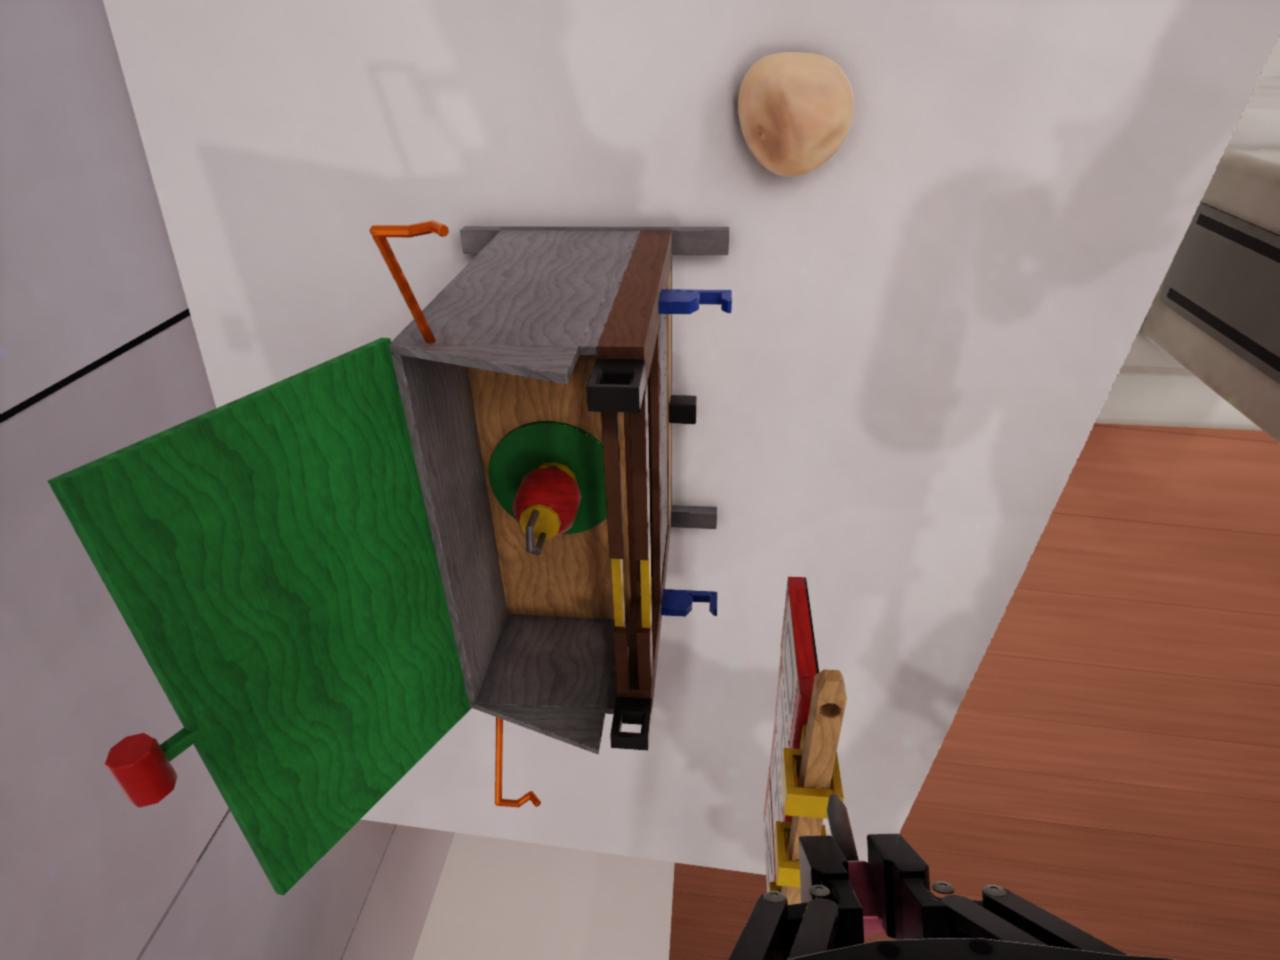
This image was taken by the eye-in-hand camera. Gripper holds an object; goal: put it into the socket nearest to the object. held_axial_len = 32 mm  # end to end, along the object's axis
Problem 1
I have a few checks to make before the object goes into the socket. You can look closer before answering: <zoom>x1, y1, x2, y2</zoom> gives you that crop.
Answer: <zoom>610, 610, 960, 960</zoom>
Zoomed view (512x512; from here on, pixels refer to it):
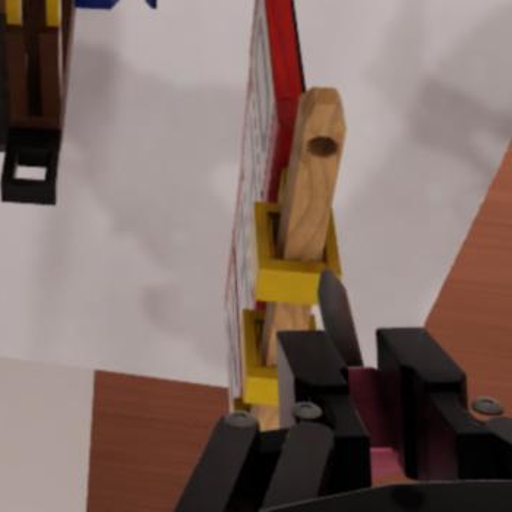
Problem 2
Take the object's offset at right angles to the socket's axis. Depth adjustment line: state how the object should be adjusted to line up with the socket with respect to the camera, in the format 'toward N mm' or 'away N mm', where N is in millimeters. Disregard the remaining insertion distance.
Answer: away 9.1 mm
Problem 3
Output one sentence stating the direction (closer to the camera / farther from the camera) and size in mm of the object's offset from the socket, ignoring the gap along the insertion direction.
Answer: The object is 9.1 mm closer to the camera.
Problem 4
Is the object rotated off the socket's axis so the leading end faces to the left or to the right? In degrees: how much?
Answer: 5° left
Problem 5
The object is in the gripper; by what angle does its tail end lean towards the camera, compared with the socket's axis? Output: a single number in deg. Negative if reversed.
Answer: -9
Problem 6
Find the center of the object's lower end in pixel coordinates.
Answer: x=326, y=270
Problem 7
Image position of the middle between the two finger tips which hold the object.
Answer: x=350, y=376
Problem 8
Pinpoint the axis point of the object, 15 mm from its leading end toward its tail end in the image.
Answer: x=345, y=356
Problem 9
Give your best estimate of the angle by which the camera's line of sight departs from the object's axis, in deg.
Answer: 65
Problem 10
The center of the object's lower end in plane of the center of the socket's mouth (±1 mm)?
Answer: no
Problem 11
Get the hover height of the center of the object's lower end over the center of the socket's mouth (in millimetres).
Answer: 35.3
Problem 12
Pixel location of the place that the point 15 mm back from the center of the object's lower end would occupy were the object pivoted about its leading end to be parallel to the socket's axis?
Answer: x=337, y=349
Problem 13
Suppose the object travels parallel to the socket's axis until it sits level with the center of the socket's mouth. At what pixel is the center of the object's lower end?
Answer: x=305, y=119
